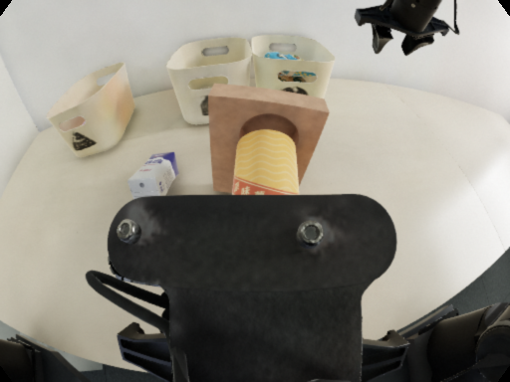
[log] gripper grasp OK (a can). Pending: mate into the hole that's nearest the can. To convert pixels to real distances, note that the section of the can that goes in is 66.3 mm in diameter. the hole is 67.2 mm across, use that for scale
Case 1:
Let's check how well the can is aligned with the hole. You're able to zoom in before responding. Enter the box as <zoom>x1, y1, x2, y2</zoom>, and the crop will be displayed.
<zoom>210, 100, 330, 220</zoom>
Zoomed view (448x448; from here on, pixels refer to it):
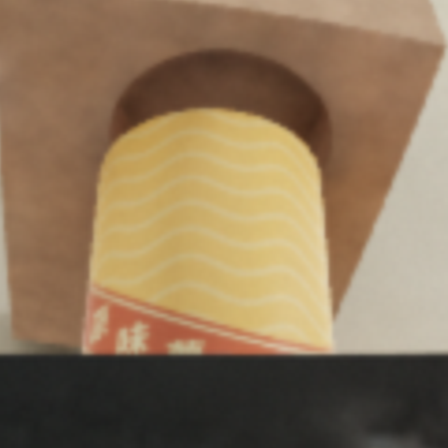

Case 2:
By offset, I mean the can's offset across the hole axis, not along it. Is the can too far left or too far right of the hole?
left

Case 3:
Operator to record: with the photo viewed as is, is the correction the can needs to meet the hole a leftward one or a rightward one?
Rightward

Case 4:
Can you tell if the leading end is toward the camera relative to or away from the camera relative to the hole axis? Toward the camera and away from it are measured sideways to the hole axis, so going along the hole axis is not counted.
away

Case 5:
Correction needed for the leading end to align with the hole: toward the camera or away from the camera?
toward

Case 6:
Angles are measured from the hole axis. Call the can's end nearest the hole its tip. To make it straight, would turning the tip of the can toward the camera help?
No

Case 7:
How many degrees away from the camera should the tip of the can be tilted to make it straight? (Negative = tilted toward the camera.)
9.2°

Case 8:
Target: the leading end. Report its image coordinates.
(209,184)

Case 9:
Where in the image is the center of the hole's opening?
(220,143)

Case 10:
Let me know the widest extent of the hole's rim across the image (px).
223 px

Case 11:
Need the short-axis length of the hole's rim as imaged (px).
171 px

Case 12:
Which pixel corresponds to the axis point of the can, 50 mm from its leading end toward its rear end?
(208,331)

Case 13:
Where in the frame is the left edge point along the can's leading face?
(100,183)

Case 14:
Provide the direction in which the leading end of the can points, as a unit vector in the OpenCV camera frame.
[0.04, -0.89, 0.46]

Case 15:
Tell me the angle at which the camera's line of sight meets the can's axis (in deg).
51.5 degrees

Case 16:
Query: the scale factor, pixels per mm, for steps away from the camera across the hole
2.6

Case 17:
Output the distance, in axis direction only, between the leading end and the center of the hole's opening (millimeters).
8.3 mm

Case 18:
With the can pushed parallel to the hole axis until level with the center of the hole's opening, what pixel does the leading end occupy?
(210,167)
